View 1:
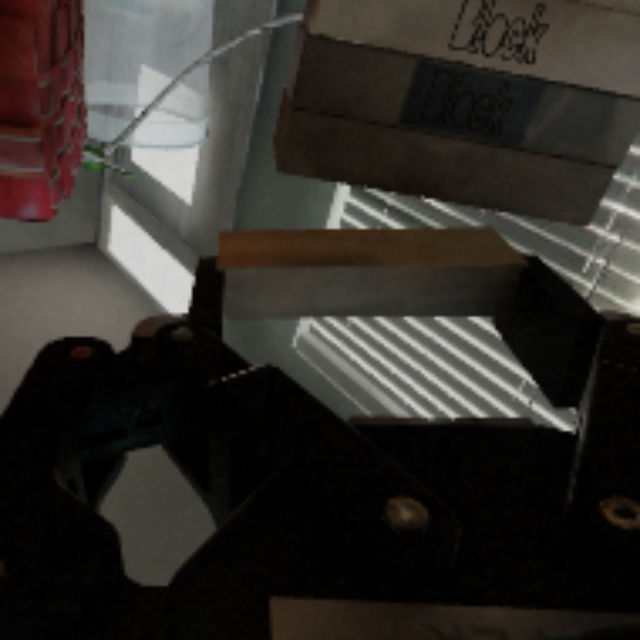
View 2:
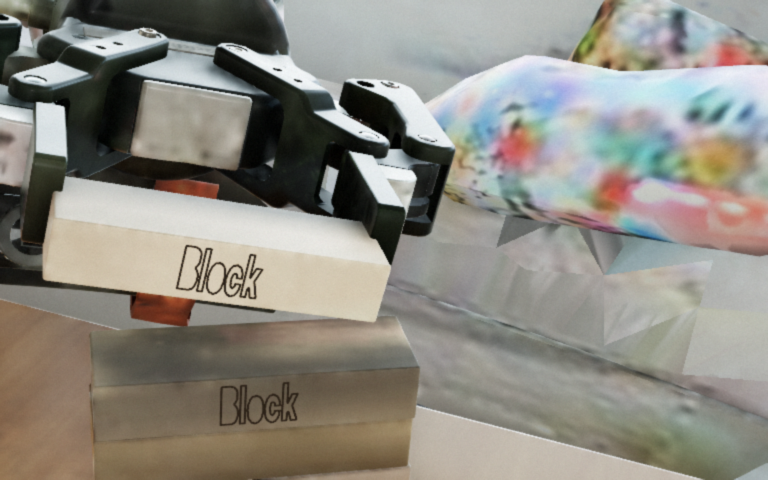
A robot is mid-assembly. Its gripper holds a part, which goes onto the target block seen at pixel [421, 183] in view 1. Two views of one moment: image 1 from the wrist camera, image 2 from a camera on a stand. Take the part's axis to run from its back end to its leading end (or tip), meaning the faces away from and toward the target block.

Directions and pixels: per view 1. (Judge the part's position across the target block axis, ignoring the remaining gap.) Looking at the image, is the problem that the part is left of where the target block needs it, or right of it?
It's left of it.

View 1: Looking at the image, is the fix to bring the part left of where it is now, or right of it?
The fix is to bring it right.

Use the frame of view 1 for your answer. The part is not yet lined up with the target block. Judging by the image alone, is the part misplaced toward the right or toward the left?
Toward the left

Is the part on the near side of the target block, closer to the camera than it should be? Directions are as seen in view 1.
Yes

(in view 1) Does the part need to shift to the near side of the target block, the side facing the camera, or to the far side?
far

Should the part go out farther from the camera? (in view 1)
Yes

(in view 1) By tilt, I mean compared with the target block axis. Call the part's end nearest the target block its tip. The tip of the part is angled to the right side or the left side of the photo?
It is angled to the left side.

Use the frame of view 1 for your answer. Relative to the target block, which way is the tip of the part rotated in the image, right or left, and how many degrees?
Left, 11 degrees
